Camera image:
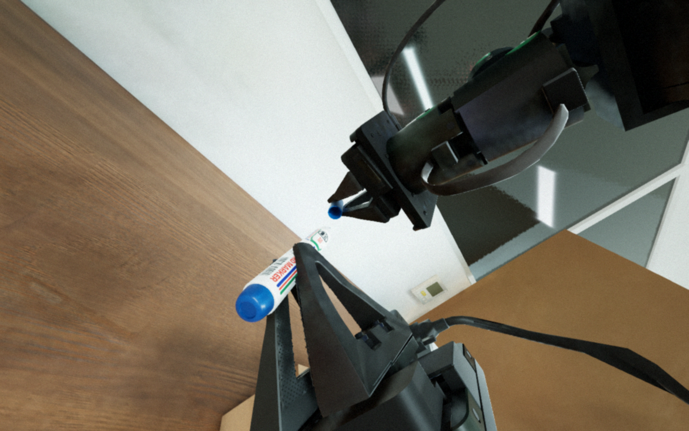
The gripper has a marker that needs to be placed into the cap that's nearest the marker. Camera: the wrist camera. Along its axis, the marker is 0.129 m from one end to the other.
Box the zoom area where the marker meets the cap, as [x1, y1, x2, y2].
[270, 160, 370, 260]
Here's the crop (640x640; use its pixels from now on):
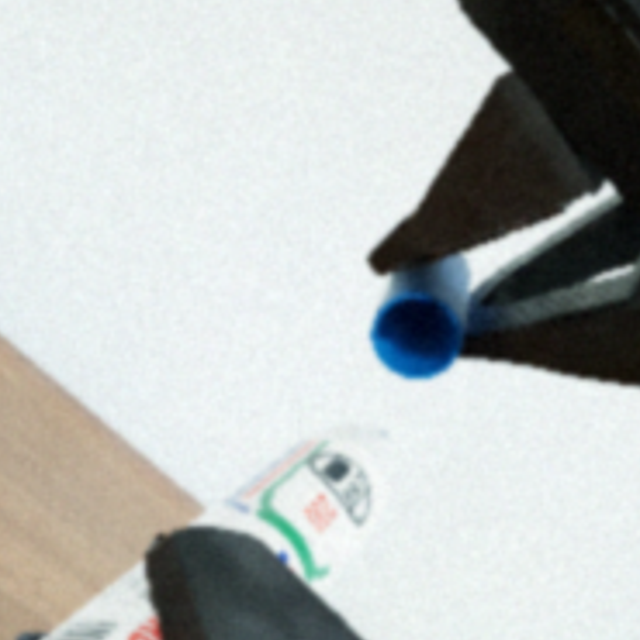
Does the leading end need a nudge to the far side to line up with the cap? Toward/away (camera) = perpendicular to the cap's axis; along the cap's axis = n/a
No
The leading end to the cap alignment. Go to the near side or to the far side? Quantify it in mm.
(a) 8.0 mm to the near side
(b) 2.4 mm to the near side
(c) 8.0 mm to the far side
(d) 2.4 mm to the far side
a
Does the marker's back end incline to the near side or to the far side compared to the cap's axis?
Near side
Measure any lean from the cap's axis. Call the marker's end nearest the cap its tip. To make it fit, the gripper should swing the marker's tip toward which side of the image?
Left
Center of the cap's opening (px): [416, 337]
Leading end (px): [382, 437]
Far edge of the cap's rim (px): [405, 373]
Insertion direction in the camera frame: [0.05, -0.32, 0.94]
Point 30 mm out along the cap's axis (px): [398, 401]
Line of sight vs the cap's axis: 19°
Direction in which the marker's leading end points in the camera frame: [0.18, -0.19, 0.97]
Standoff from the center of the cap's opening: 25.7 mm
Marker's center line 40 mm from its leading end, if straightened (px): [346, 560]
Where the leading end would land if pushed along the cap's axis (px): [399, 379]
